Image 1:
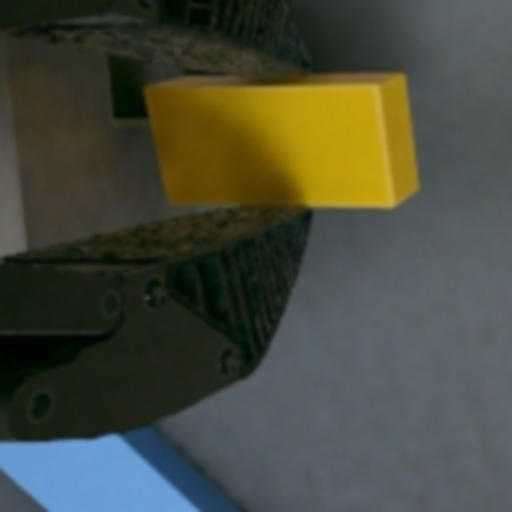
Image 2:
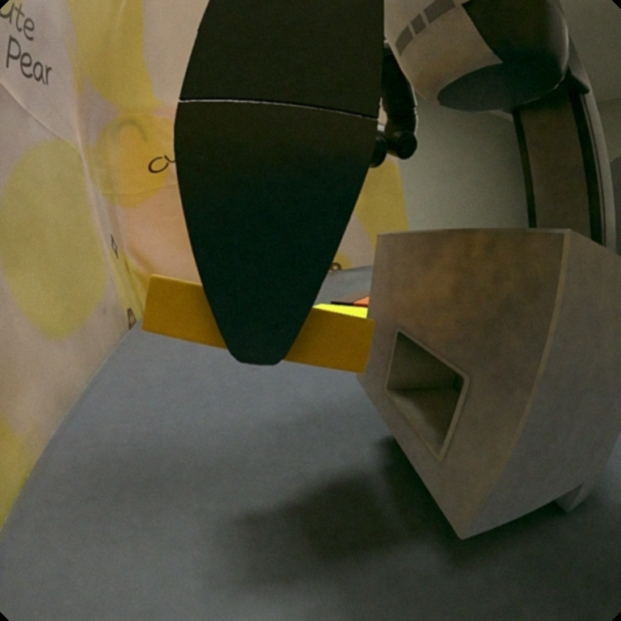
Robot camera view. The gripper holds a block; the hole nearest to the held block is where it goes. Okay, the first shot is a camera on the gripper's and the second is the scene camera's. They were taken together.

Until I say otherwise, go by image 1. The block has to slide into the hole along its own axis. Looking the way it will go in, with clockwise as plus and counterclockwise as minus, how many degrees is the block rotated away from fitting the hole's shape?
-11°
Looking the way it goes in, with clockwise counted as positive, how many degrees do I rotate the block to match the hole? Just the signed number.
+11
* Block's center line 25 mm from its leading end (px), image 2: [271, 324]
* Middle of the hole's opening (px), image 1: [134, 51]
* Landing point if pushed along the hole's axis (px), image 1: [130, 141]
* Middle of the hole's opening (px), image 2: [417, 385]
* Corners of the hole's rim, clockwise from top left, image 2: [397, 330], [465, 378], [438, 456], [386, 389]
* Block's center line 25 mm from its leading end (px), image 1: [270, 139]
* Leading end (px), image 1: [175, 139]
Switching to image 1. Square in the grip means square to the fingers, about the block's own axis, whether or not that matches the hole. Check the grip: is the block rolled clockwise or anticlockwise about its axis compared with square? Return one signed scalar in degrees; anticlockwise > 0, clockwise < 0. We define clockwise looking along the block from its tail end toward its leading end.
14
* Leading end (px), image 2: [354, 340]
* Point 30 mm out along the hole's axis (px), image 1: [255, 47]
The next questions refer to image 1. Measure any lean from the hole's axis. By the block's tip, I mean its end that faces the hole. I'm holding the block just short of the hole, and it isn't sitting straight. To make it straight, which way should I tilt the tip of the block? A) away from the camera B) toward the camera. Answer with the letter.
B
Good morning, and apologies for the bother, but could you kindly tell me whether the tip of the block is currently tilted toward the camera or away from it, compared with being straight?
Away
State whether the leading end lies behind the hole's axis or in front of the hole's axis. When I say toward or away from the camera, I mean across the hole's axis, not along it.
In front
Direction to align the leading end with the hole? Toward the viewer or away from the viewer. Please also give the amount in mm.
Away, 4.6 mm
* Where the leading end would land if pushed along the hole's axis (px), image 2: [388, 342]
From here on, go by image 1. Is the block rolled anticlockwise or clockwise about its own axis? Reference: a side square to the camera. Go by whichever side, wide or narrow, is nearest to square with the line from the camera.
Anticlockwise
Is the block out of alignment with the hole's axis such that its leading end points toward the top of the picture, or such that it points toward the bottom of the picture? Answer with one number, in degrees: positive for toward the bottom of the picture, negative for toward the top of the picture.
-1
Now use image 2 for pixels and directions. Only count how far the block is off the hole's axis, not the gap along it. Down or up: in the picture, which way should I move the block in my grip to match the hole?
down
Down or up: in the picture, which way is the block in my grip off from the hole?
up
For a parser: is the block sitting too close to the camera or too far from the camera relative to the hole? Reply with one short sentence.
It is too far from the camera.
